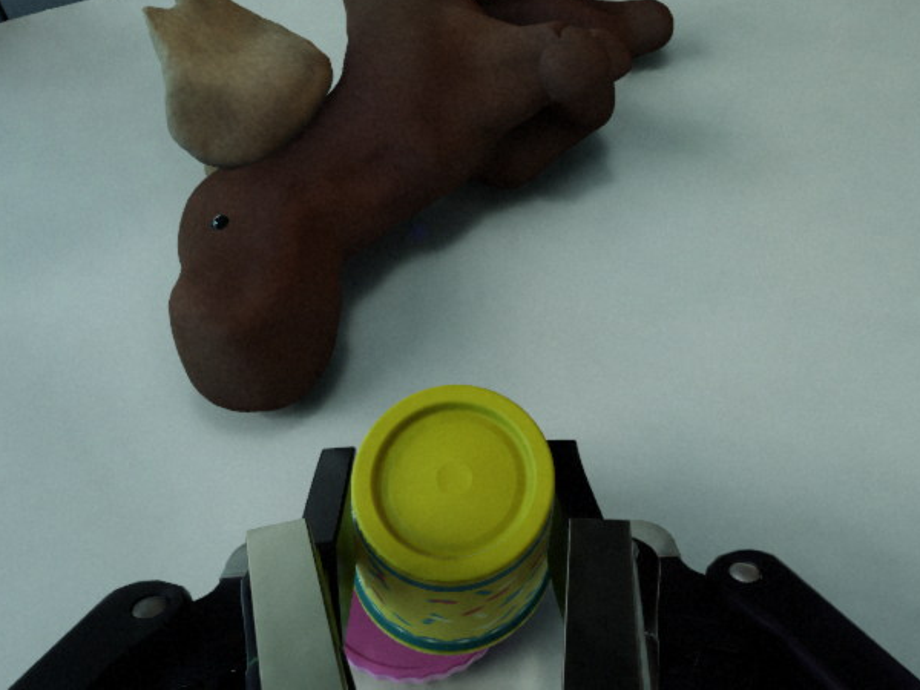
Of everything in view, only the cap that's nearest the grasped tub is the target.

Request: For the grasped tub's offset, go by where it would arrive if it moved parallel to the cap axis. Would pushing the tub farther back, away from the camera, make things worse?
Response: No
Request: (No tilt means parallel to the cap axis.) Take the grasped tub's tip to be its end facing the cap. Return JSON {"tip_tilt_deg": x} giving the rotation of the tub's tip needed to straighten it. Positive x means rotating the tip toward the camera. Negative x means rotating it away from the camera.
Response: {"tip_tilt_deg": 7}
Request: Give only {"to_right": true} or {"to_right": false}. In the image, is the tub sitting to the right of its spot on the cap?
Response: {"to_right": true}
